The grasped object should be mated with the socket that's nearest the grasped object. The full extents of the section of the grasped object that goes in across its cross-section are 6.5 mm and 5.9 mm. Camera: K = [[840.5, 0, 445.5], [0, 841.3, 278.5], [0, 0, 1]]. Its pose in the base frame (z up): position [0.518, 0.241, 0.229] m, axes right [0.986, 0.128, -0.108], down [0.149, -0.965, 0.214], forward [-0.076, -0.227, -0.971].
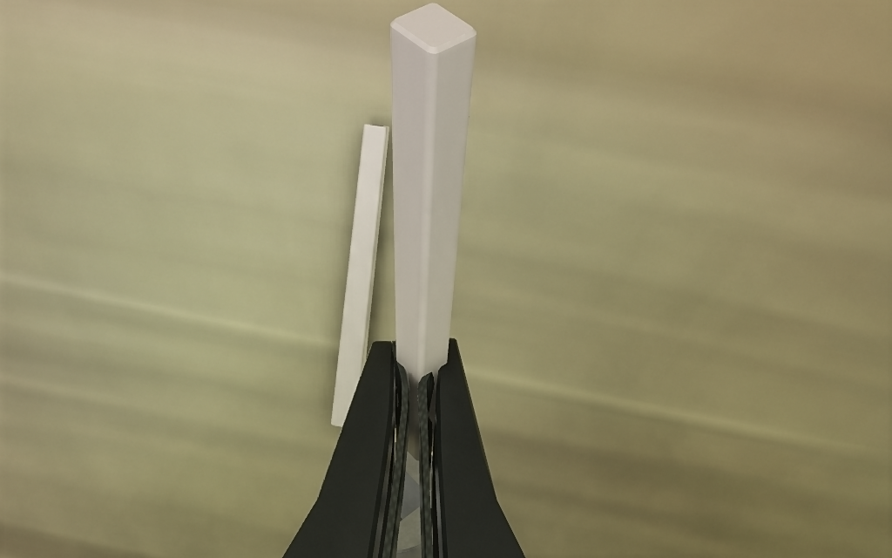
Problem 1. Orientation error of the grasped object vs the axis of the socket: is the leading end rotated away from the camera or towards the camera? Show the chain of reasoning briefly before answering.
Leading end at [418, 442]
50 mm back along its center line: [425, 255]
If it were straight, that would be at [428, 241]
The difference has a component of 14.1 px towards the camera
At about 5.02 px/mm, that's 14.1 / 5.02 = 2.8 mm
Its back end leans asin(2.8 / 50) = 3° that way, so its leading end points away from the camera
=> away
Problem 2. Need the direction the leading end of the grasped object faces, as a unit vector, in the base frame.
[0.00, -0.81, -0.59]
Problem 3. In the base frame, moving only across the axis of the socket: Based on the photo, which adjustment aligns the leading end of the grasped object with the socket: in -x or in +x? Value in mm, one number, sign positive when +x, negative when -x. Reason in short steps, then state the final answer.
Move right ≈ -4.9 mm, along [0.99, 0.09, -0.14]
Move away from the camera ≈ 6.2 mm, along [-0.17, 0.53, -0.83]
x: -4.9 × 0.99 + 6.2 × -0.17 = -5.9 mm
=> -5.9
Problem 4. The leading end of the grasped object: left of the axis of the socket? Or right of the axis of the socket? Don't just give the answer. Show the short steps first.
Leading end at [418, 442], socket at [392, 493]
Gap along the axis ≈ 28.8 mm
Pushed straight in, it lands at [414, 520]
Its miss has a component of 23.4 px right
Scale that way ≈ 4.81 px/mm
Offset = 23.4 / 4.81 = 4.9 mm
=> right
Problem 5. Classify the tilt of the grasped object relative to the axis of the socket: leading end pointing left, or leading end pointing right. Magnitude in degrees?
0°
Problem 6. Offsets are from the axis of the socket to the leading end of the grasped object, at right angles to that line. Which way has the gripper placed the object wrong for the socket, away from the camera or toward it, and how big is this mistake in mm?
Toward the camera, 6.2 mm.
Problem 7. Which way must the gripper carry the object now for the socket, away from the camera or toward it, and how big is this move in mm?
Away from the camera, 6.2 mm.
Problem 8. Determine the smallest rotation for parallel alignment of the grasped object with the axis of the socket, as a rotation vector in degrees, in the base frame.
[-3, 0, 0]
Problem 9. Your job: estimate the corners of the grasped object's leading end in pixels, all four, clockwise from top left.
[395, 439], [419, 422], [441, 445], [417, 463]
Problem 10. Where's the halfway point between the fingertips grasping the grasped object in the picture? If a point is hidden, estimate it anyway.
[419, 369]
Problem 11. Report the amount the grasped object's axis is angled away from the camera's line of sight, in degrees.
30
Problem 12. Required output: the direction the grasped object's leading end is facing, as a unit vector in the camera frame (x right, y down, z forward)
[-0.04, 0.66, 0.75]
